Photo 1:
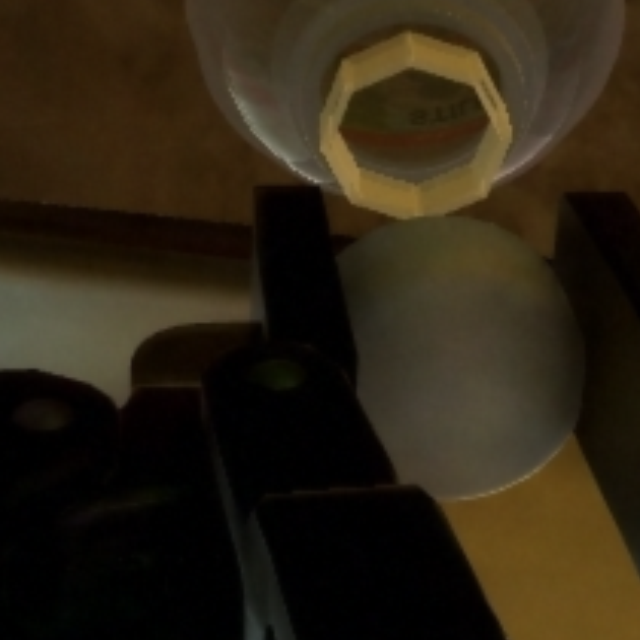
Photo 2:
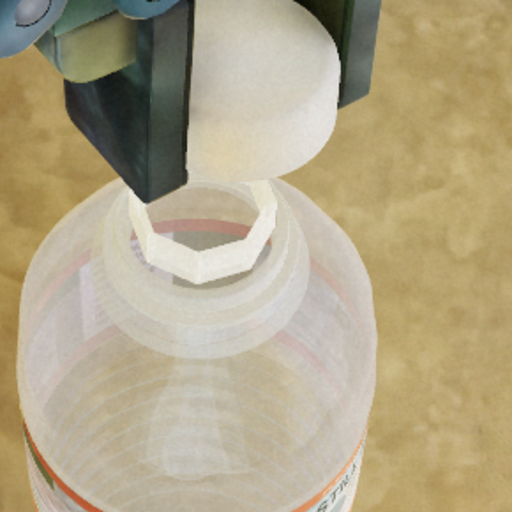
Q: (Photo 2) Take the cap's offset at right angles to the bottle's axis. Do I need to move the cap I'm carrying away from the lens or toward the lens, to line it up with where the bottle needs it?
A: I need to move it away from the lens.

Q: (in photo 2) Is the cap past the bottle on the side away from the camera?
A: No

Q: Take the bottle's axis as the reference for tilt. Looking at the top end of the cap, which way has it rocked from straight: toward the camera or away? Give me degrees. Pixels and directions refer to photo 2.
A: Away from the camera, 7.5°

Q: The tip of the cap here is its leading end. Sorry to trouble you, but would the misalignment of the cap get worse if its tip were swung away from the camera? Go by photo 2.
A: No

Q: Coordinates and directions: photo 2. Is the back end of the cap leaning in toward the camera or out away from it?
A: away

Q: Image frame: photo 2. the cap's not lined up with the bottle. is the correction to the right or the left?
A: to the left
